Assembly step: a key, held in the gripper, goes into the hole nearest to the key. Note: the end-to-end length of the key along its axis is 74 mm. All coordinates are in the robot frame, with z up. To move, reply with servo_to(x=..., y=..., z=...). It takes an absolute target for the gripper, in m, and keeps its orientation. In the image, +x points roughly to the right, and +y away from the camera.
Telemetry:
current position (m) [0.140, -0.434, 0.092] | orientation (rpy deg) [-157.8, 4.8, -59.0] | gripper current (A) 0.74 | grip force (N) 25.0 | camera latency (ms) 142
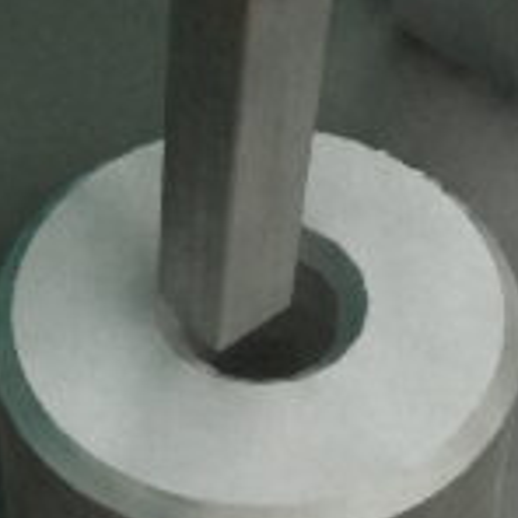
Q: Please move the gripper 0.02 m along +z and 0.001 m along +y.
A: servo_to(x=0.140, y=-0.433, z=0.112)
